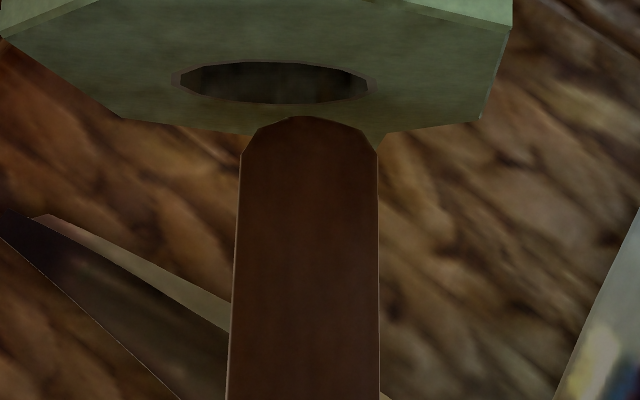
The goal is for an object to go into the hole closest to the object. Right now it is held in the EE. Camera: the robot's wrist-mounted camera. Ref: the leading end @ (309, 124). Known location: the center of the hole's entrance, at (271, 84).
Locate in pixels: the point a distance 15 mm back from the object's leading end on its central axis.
(305, 249)
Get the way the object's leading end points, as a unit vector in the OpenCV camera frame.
[0.03, -1.00, 0.09]
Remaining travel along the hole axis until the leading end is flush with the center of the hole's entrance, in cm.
0.5 cm
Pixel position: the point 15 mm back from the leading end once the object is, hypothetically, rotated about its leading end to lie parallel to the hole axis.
(302, 249)
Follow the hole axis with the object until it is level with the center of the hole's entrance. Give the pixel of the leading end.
(310, 87)
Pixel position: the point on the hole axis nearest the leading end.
(269, 122)
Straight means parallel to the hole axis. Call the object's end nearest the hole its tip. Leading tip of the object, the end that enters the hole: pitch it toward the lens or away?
Away
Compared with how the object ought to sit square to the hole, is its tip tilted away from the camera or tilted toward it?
Toward it
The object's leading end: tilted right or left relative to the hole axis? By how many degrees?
1 deg left
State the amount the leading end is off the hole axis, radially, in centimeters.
0.5
